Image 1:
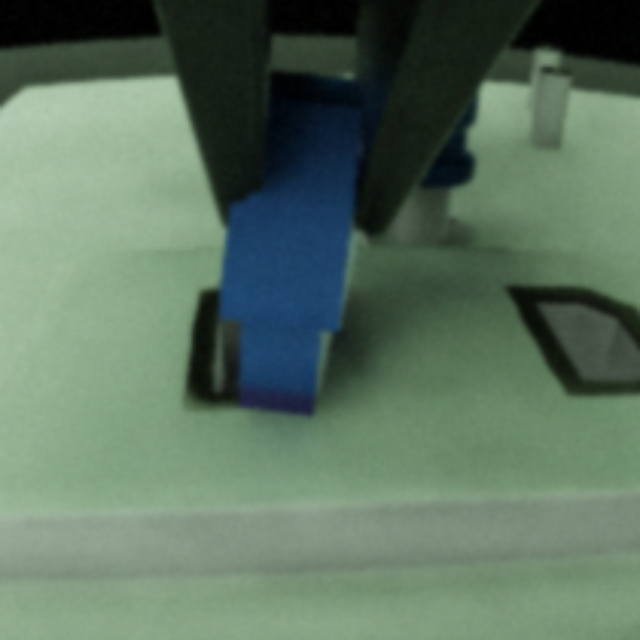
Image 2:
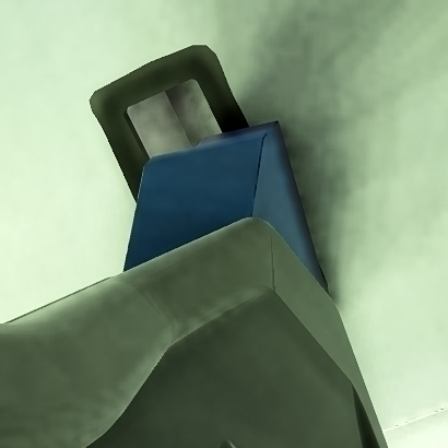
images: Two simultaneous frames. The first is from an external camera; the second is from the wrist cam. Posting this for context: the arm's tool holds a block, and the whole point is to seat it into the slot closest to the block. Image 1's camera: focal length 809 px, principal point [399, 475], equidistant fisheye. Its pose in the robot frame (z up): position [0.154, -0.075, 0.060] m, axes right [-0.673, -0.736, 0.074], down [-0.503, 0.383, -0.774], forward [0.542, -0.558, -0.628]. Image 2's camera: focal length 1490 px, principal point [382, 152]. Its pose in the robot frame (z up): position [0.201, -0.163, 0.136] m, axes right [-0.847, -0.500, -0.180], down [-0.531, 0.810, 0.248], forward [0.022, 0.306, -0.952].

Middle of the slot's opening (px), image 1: [251, 339]
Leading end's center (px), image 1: [292, 354]
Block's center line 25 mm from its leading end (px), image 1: [313, 99]
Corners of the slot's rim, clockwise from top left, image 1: [219, 297], [286, 295], [292, 390], [210, 393]
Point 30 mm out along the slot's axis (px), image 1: [250, 39]
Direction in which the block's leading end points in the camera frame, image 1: [-0.13, 0.75, 0.65]
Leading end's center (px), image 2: [270, 232]
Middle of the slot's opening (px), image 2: [208, 196]
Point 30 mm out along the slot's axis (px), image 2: [75, 322]
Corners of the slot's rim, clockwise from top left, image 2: [120, 110], [196, 76], [296, 281], [220, 311]
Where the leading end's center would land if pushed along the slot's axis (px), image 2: [273, 229]
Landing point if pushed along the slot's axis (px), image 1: [292, 362]
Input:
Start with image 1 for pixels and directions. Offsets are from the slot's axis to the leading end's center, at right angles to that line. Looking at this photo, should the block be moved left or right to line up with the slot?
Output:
It should be moved left.
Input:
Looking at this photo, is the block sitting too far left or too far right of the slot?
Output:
It's sitting too far right.
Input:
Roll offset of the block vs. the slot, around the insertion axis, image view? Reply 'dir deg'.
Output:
cw 10.8
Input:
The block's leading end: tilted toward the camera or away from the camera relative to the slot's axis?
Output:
Away
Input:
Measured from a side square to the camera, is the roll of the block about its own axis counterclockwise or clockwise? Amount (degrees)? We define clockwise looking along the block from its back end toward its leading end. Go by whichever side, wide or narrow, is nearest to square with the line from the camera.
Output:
Clockwise, 6.8°
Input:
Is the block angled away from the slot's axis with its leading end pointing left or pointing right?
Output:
Left
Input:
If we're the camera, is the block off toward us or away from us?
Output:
toward us
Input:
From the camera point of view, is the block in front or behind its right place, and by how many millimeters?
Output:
In front, 4.8 mm
